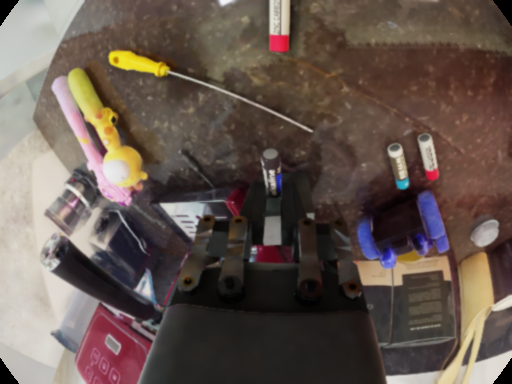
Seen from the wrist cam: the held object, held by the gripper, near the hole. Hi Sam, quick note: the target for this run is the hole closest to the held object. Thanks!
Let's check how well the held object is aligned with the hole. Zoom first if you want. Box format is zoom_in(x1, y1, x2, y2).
zoom_in(220, 130, 320, 230)
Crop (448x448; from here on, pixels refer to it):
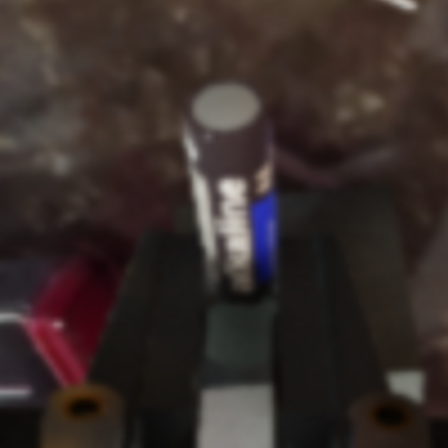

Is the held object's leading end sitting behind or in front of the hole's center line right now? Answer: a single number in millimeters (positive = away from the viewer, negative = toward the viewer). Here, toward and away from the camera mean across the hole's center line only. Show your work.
Leading end at (244, 282), hole at (243, 329)
Gap along the axis ≈ 10.2 mm
Pushed straight in, it lands at (251, 316)
Its miss has a component of 11.0 px away from the viewer
Scale that way ≈ 3.51 px/mm
Offset = 11.0 / 3.51 = 3.1 mm
=> +3.1

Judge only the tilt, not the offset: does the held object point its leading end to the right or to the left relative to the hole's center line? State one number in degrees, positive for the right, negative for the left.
-3

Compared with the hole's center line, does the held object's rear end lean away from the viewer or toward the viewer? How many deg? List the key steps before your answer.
Leading end at (244, 282)
50 mm back along its center line: (225, 106)
If it were straight, that would be at (203, 73)
The difference has a component of 31.6 px toward the viewer
At about 3.28 px/mm, that's 31.6 / 3.28 = 9.6 mm
Its rear end leans asin(9.6 / 50) = 11° that way, so its leading end points away from the viewer
=> toward, 11 deg
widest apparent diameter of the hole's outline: 95 px
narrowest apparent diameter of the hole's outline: 69 px
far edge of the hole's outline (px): (237, 296)
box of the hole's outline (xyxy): [197, 295, 291, 365]
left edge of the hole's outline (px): (197, 338)
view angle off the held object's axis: 34 deg
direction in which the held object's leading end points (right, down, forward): [0.13, 0.57, 0.81]
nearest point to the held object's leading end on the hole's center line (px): (237, 295)
